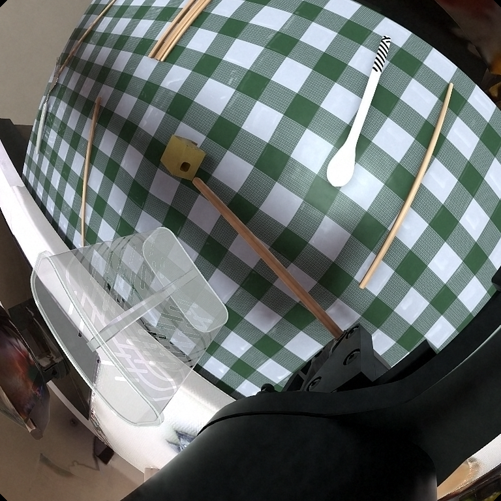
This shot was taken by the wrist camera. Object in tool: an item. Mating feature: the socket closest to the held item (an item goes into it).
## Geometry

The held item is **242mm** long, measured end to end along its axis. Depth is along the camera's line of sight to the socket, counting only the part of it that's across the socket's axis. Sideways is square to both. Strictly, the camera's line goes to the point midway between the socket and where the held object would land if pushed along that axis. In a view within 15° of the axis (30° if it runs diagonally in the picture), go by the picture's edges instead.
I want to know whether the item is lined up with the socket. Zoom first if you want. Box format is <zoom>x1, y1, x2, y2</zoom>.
<zoom>140, 130, 240, 230</zoom>
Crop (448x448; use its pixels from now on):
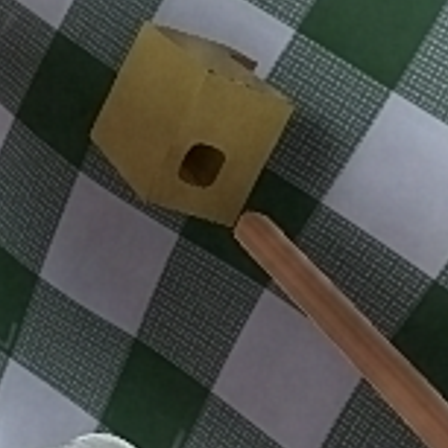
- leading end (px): [247, 223]
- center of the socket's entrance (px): [201, 165]
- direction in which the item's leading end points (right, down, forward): [-0.63, -0.69, 0.36]
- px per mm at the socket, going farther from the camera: 4.2
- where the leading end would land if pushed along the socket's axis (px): [206, 181]
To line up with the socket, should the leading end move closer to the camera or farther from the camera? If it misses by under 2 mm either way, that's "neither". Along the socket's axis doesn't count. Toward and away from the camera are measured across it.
closer
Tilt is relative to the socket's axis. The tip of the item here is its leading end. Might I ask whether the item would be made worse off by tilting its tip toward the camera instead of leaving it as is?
Yes
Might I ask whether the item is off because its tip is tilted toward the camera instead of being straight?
Yes
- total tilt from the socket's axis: 12°
